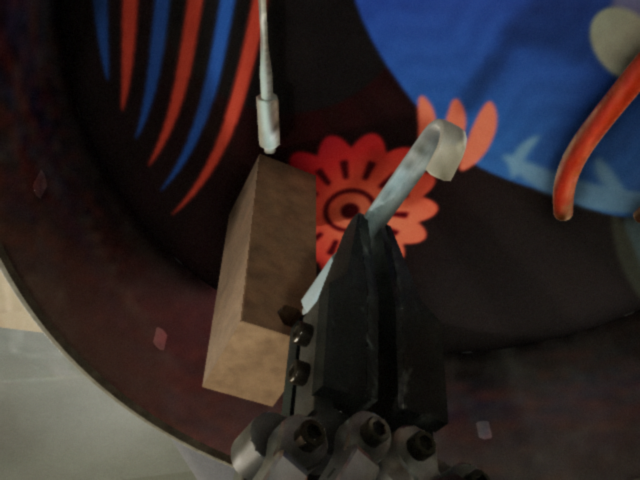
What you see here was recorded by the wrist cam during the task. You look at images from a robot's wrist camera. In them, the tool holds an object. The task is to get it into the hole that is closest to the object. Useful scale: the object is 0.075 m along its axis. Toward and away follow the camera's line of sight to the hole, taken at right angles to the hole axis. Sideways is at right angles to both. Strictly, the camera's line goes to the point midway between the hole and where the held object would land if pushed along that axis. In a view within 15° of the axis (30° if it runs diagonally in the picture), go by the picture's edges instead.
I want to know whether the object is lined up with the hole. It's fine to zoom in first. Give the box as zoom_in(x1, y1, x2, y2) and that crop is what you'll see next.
zoom_in(250, 270, 350, 370)
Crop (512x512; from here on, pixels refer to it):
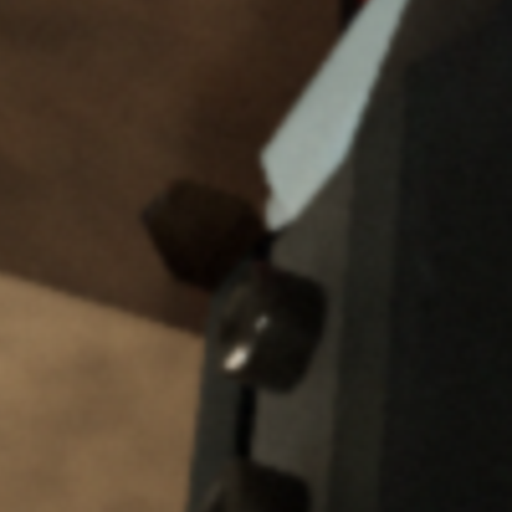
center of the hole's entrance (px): [211, 239]
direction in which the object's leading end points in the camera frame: [-0.46, 0.68, 0.57]
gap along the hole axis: 9 mm
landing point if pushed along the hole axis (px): [232, 320]
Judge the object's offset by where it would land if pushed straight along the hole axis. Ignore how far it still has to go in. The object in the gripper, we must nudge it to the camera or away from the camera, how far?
Away from the camera, 5 mm.
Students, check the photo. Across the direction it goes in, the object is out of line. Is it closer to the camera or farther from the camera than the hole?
Closer
